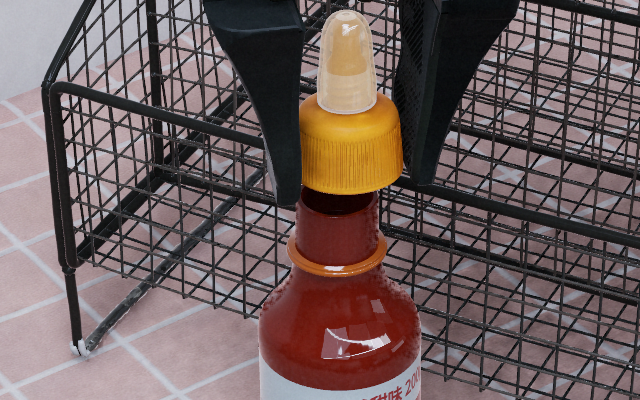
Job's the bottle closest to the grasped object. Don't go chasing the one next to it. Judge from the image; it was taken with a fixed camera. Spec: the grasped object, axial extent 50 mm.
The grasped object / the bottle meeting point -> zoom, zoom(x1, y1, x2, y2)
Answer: zoom(180, 0, 530, 350)
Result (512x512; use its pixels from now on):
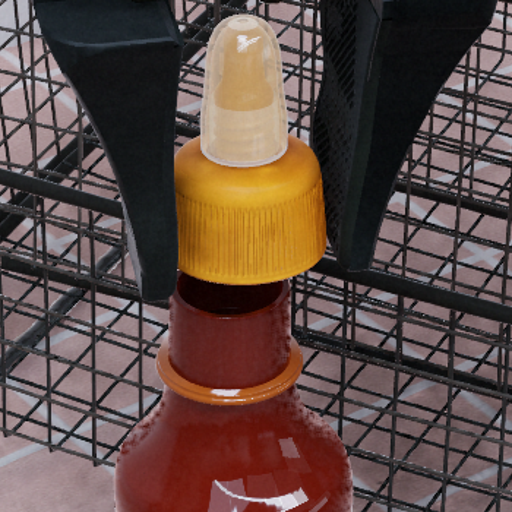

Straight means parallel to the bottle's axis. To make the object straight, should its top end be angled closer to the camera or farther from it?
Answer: It should be angled closer to the camera.

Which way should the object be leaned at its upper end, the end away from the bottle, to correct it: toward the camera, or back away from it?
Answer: Toward the camera

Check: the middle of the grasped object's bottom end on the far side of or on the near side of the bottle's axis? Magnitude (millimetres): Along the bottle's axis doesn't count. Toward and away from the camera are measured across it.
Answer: near side, 5.0 mm

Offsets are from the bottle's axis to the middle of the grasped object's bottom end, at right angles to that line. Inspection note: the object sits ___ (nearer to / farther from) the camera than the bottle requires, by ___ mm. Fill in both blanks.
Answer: Nearer to, 5.0 mm

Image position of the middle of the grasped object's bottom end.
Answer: [245, 247]

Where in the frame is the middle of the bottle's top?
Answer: [229, 285]

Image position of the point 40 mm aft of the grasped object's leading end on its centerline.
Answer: [241, 63]

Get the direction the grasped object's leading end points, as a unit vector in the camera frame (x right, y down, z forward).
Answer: [0.03, 0.88, 0.48]

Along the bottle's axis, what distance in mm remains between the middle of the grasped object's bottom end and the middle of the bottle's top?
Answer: 12.3 mm

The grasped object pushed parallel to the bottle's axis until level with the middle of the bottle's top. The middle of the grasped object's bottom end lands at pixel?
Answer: [245, 298]
